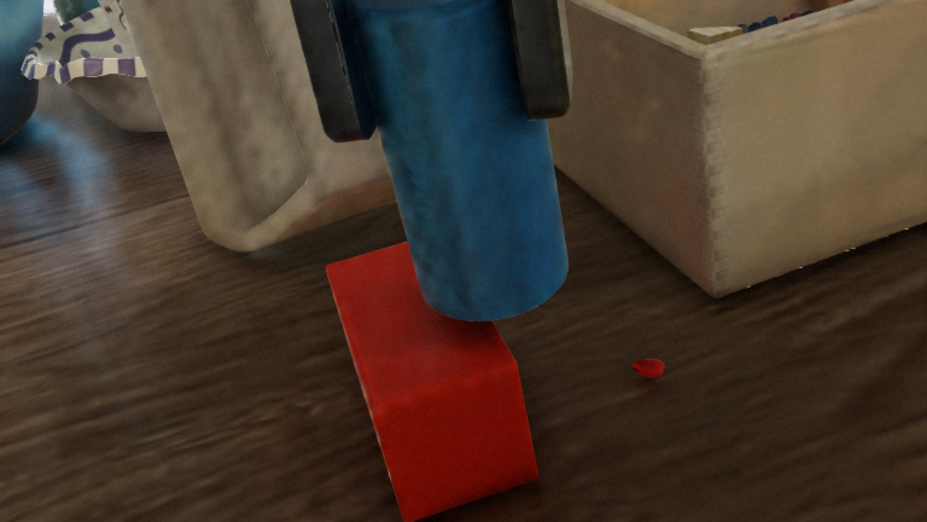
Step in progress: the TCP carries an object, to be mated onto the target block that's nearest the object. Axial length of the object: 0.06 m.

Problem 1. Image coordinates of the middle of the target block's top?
(409, 306)

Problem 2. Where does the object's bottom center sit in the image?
(494, 276)

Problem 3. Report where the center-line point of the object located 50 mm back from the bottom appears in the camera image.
(444, 35)

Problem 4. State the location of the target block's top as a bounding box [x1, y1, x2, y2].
[323, 230, 518, 407]

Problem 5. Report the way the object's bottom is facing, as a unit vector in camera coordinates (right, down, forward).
[0.18, 0.81, 0.55]

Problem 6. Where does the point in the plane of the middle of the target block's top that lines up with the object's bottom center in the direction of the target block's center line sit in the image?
(499, 303)

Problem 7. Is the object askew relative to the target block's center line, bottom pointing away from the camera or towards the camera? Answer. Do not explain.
Away

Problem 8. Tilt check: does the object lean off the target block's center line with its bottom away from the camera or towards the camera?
Away

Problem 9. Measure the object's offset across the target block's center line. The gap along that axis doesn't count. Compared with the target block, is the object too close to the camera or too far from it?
Too close

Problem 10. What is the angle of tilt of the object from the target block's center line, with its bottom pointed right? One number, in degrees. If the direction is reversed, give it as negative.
1
